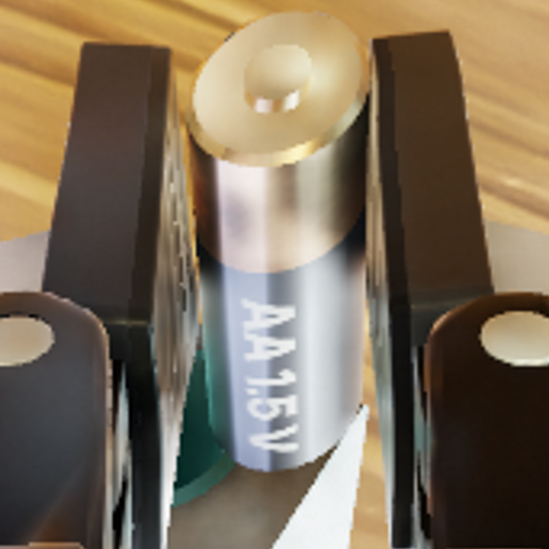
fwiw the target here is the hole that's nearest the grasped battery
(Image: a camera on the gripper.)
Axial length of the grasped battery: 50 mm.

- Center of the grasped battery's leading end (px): (285, 408)
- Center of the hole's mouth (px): (155, 428)
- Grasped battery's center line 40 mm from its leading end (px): (278, 150)
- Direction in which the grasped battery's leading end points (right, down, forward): [0.03, 0.64, 0.77]
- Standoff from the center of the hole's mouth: 2.6 mm
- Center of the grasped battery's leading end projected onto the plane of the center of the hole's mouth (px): (283, 424)
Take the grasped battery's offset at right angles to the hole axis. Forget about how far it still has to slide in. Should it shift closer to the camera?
Yes
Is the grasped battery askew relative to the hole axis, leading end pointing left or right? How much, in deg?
Right, 4°
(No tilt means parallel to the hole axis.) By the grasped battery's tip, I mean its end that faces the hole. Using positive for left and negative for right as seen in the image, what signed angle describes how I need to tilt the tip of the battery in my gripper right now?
4°
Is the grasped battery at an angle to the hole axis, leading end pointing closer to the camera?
No
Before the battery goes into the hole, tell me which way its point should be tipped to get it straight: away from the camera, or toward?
Toward
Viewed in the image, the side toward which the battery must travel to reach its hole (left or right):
Left
